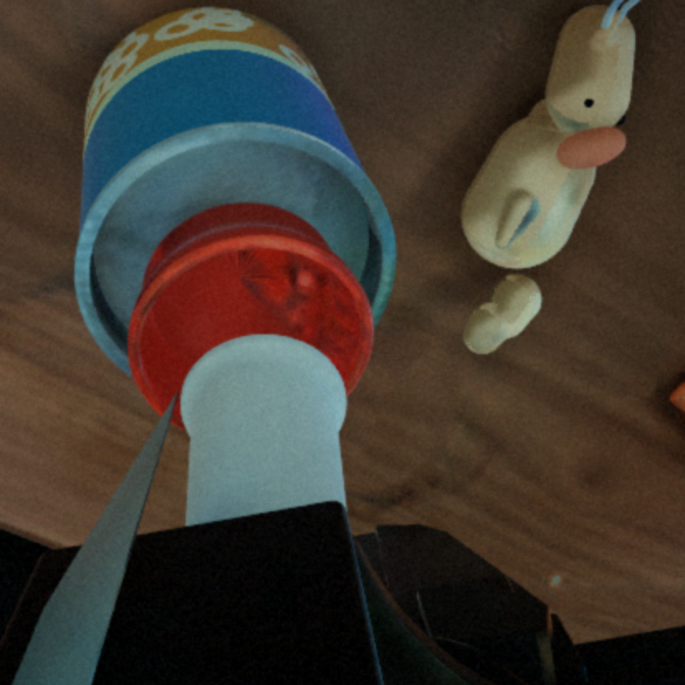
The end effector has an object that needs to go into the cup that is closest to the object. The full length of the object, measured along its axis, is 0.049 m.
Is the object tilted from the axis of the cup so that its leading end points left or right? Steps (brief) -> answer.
Leading end at x=263, y=400
20 mm back along its center line: x=265, y=477
If it were straight, that would be at x=278, y=476
The difference has a component of 13.5 px left
At about 6.21 px/mm, that's 13.5 / 6.21 = 2.2 mm
Its rear end leans asin(2.2 / 20) = 6° that way, so its leading end points right
So: Right
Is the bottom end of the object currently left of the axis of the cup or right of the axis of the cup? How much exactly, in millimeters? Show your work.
Leading end at x=263, y=400, cup at x=252, y=347
Gap along the axis ≈ 16.3 mm
Pushed straight in, it lands at x=252, y=348
Its miss has a component of 0.3 px left
Scale that way ≈ 5.24 px/mm
Offset = 0.3 / 5.24 = 0.1 mm
So: Left, 0.1 mm
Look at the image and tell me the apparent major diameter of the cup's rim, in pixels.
225 px
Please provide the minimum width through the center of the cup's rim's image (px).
183 px
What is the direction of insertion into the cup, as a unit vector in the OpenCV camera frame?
[-0.13, -0.52, 0.84]
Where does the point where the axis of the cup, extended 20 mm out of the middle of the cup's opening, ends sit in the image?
x=266, y=413
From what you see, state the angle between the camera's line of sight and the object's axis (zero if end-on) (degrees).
38 degrees
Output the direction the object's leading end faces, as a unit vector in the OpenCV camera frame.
[-0.02, -0.53, 0.85]
